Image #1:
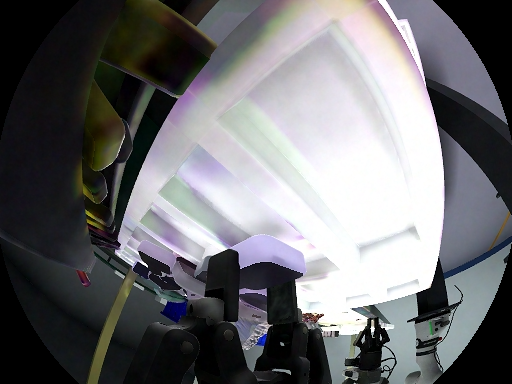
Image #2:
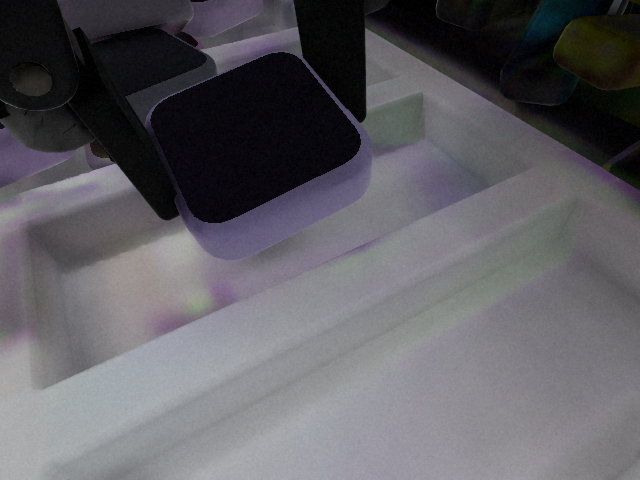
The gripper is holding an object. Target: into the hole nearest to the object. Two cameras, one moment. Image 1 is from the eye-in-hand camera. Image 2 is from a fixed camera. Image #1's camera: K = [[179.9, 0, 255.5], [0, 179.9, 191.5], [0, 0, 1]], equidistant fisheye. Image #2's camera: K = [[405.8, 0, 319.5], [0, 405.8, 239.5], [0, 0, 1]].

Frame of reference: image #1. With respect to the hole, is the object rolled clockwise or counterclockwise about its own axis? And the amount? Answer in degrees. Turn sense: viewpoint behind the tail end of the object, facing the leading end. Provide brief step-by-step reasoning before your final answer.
Across its leading end, its midline runs from (234, 266) to (288, 243)
Matched to the hole, that would run from (235, 266) to (287, 242)
So it's rolled about 2° clockwise
=> clockwise, 2 degrees
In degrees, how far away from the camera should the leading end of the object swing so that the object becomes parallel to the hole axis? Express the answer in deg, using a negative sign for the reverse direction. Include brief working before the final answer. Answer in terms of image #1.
Leading end at (258, 256)
10 mm back along its center line: (259, 270)
If it were straight, that would be at (255, 270)
The difference has a component of 0.2 px towards the camera
At about 0.53 px/mm, that's 0.2 / 0.53 = 0.4 mm
Its tail end leans asin(0.4 / 10) = 2° that way, so its leading end points away from the camera
=> -2
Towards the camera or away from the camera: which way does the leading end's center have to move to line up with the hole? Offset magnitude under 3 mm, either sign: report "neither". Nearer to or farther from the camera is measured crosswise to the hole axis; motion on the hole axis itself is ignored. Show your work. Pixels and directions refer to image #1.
Image #1: leading end at (258, 256), hole at (262, 241)
Image #2: leading end at (264, 167), hole at (293, 194)
Let g be the gap along the axis, d the offset away from image #1's camera, and s the offset to the right in image #1
s ≈ -0.1 mm
In image #1 it looks 10.5 mm out along the axis: 0.87 g + 0.49 d = 10.5
In image #2 it looks -7.1 mm across the axis (right is positive): -0.89 d - 0.45 s = -7.1
Solving: g = 7.5 mm, d = 8.0 mm
=> towards
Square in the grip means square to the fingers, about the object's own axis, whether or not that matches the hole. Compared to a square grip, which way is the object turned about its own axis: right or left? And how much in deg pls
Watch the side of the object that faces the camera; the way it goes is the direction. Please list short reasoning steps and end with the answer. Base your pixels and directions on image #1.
Across its leading end, its midline runs from (234, 266) to (288, 243)
Square in the fingers, that would run from (234, 266) to (288, 242)
So it's rolled about 1° right
=> right, 1 degree
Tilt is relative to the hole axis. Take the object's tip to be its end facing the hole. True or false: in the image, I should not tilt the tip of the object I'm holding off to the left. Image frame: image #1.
True
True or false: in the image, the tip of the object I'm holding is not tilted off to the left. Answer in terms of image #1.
False
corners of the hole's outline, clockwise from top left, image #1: (195, 141), (342, 271), (290, 280), (158, 191)
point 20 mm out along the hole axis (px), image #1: (255, 270)
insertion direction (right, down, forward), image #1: [0.22, -0.69, 0.69]
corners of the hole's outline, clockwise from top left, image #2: (23, 227), (424, 94), (536, 165), (36, 391)
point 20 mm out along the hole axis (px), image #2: (286, 133)
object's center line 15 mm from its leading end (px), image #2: (251, 129)
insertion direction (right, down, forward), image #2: [0.03, 0.68, 0.73]
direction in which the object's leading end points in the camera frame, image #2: [0.09, 0.46, 0.88]
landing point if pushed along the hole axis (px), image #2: (267, 188)
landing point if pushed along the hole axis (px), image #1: (260, 246)
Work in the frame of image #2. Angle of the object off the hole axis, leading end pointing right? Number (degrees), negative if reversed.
6
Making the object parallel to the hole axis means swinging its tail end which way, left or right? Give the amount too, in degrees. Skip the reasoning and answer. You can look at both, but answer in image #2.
right, 6 degrees
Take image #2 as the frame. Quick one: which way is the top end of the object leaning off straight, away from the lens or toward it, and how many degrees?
Toward the lens, 15°
